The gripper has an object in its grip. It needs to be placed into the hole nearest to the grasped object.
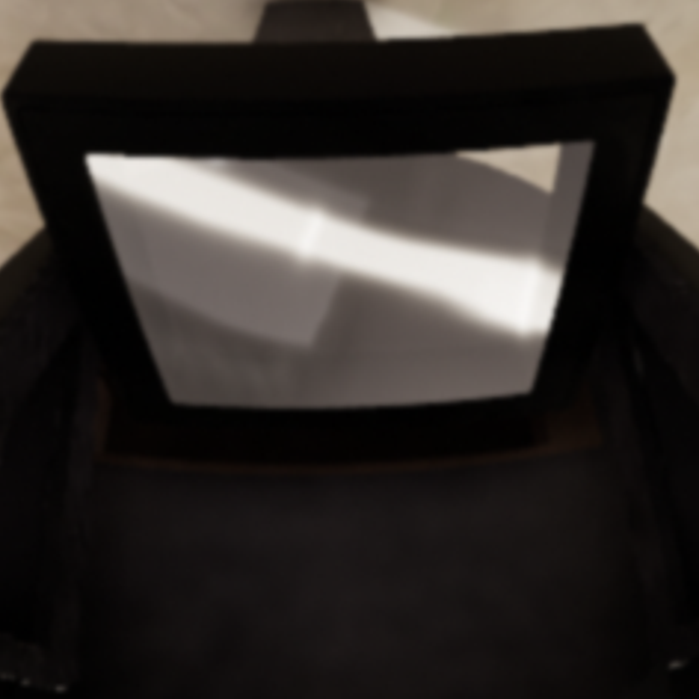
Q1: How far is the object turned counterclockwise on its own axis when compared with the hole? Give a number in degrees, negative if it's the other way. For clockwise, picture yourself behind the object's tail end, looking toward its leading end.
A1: 0
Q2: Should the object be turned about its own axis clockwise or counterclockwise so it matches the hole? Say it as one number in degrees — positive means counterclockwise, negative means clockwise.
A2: 0
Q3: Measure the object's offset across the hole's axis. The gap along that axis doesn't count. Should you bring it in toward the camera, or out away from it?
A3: In toward the camera
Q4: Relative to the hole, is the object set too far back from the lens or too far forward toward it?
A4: Too far back from the lens, 1.3 mm.
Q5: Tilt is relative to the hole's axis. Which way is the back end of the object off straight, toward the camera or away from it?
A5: Away from the camera, by 5°.
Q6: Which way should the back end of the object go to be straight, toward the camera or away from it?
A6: Toward the camera, by 5°.
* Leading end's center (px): (351, 403)
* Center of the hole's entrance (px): (311, 421)
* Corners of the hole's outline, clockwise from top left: (95, 369), (533, 362), (550, 444), (80, 449)
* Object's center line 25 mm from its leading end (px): (347, 320)
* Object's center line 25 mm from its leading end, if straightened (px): (347, 334)
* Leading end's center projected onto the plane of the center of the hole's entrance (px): (352, 410)
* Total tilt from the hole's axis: 5 degrees
